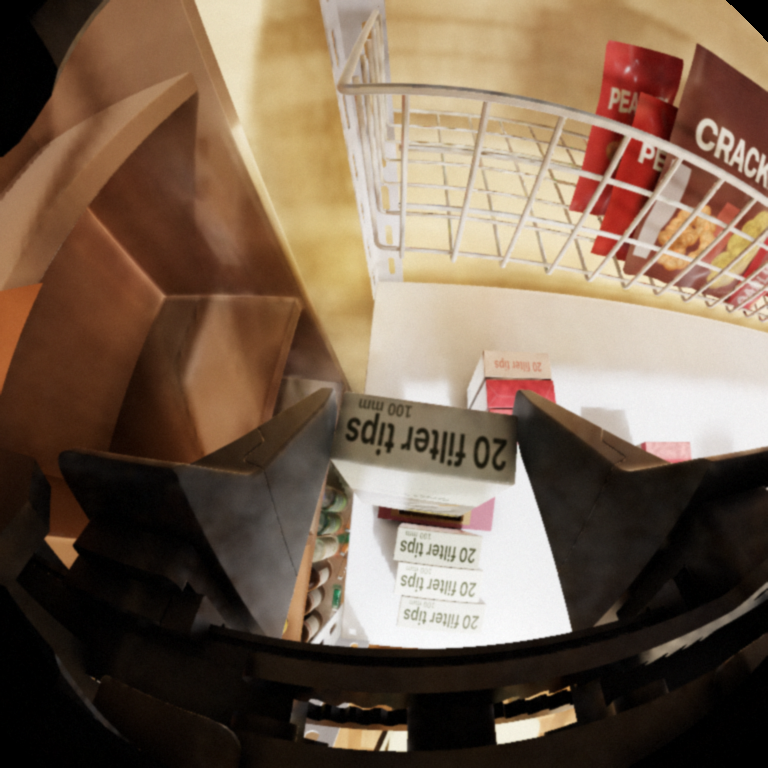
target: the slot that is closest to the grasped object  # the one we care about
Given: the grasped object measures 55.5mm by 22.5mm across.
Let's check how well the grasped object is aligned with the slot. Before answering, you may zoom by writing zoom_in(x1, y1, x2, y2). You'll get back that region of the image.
zoom_in(320, 420, 510, 610)
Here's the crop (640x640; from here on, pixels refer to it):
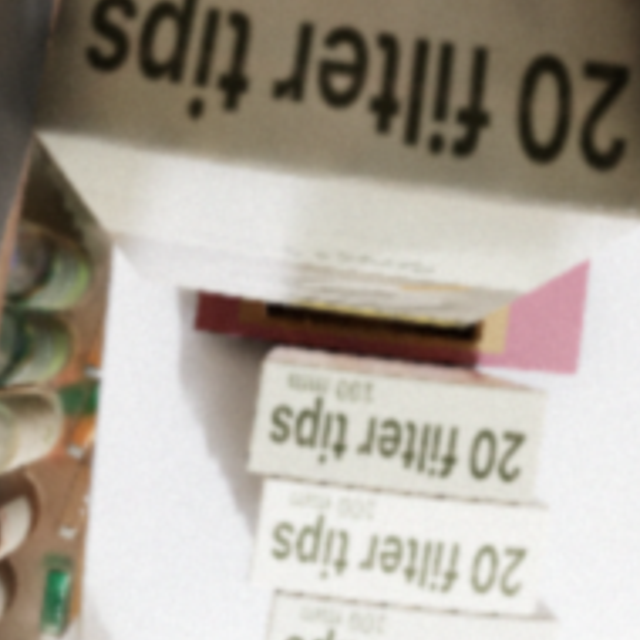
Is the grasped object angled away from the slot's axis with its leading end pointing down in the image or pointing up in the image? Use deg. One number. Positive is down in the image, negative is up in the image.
5
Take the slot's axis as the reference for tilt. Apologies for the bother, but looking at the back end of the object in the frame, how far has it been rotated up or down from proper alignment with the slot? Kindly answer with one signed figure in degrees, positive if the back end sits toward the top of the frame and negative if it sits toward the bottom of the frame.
+5°
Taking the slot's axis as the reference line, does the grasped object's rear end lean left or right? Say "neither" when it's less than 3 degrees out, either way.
neither
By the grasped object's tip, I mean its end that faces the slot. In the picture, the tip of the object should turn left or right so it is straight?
right
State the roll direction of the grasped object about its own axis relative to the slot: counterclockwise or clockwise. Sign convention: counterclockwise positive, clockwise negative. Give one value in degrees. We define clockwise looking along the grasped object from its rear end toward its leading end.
-1
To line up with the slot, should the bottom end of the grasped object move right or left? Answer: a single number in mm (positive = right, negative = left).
17.5
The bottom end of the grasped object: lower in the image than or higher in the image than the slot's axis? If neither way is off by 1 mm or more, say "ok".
higher
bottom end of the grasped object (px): (313, 241)
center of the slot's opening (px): (378, 284)
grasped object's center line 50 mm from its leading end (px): (330, 179)
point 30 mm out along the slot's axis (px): (386, 280)
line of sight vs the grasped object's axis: 10 degrees
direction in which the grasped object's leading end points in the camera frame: [0.03, 0.45, 0.89]
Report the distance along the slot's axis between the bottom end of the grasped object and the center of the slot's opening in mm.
Unclear from nearly end-on: about 87 to 120 mm. A look from the side would help.
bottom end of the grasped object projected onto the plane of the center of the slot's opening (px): (310, 268)
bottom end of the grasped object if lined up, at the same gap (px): (418, 265)
